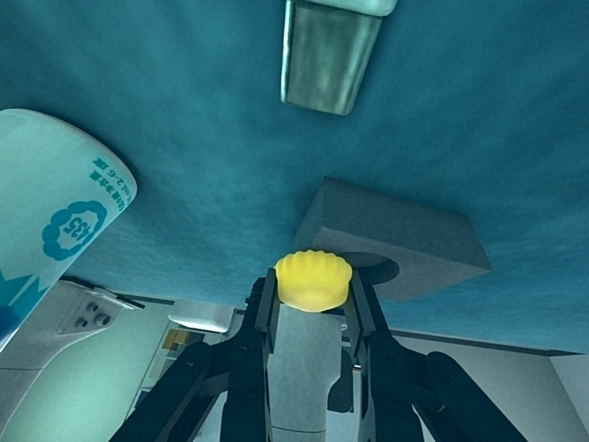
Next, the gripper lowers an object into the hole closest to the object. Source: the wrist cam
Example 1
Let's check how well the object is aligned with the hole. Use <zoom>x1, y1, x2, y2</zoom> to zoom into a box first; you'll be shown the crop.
<zoom>160, 80, 470, 390</zoom>
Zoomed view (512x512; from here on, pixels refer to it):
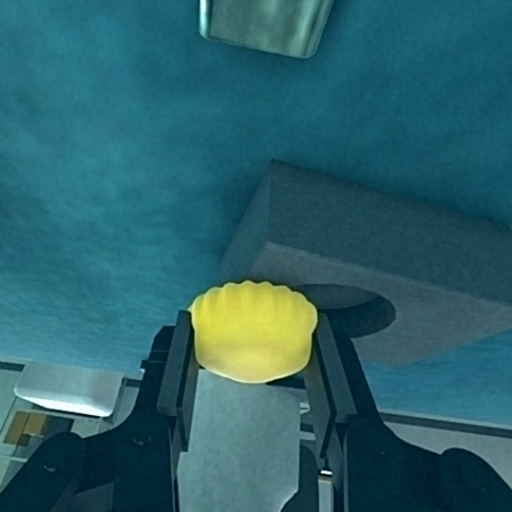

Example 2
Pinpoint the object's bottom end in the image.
(251, 312)

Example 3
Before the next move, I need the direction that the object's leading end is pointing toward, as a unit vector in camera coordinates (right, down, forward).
[0.05, -0.74, 0.67]

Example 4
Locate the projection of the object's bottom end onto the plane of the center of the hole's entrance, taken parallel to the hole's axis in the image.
(251, 305)

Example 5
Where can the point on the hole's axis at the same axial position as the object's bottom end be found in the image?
(322, 322)

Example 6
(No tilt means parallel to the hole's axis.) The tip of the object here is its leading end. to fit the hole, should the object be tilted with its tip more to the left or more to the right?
right

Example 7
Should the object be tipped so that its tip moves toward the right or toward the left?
Its tip should move toward the right.

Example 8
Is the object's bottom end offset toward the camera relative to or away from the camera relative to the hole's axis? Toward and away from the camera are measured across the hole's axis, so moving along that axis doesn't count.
Toward

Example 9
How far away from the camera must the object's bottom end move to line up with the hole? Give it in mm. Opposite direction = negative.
5.0

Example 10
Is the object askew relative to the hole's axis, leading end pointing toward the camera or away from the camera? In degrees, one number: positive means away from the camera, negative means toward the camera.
5

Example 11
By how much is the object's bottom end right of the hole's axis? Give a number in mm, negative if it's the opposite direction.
-25.7

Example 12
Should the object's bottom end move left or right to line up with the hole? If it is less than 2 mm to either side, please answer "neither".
Right
